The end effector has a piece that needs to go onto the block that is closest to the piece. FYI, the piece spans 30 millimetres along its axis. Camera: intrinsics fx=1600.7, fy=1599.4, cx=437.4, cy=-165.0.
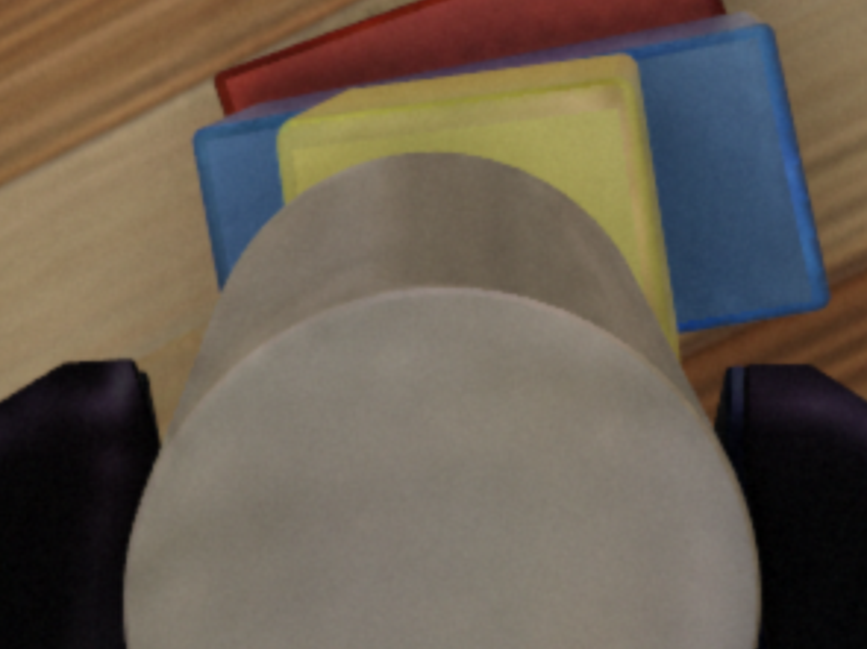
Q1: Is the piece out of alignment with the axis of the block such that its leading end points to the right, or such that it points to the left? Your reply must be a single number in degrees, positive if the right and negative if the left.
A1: -9

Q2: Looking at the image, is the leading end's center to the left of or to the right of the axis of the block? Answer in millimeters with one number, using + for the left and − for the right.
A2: -0.6

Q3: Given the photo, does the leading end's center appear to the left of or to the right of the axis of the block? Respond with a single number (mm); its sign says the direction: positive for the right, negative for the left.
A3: 0.6

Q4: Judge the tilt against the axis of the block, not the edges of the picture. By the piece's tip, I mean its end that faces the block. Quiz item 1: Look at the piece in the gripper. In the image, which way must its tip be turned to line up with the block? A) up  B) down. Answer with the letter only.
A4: B

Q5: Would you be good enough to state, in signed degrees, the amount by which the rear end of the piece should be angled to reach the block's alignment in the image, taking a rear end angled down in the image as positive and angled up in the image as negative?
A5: -4°

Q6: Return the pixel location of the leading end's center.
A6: (431, 374)

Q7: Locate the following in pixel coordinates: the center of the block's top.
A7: (473, 280)

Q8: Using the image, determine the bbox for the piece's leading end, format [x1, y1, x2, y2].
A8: [206, 150, 655, 597]

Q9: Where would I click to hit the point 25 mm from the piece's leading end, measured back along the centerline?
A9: (441, 557)

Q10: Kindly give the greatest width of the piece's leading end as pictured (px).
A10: 452 px

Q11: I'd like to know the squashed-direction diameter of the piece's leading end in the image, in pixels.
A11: 445 px

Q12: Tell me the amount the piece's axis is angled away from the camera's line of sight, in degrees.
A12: 19 degrees

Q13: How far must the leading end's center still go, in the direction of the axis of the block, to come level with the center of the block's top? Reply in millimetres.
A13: Hard to tell when looking along the axis: roughly 19 to 34 mm. A side view would settle it.

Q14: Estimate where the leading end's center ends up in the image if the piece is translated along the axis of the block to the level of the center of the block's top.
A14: (480, 275)

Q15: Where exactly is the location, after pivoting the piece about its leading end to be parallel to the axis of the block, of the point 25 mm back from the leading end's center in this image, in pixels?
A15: (359, 518)
